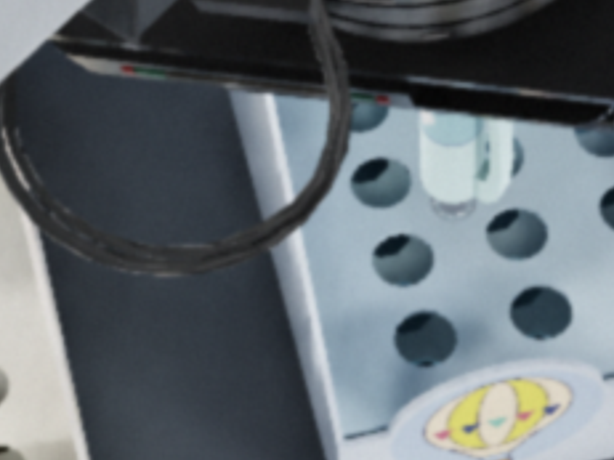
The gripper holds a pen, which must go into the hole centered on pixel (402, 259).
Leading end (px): (453, 203)
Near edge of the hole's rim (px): (403, 287)
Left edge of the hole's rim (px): (371, 260)
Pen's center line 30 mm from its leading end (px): (452, 133)
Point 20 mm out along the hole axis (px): (400, 208)
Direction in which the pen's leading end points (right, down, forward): [0.05, 0.36, 0.93]
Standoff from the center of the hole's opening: 21.9 mm
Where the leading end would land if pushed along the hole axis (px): (454, 259)
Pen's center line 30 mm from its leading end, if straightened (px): (452, 119)

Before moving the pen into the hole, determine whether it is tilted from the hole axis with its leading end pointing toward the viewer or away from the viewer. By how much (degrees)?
Away, 5.1°

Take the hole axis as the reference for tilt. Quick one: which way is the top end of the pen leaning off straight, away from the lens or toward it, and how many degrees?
Toward the lens, 5.1°

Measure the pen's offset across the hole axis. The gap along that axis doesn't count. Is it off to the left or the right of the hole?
right

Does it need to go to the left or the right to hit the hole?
left
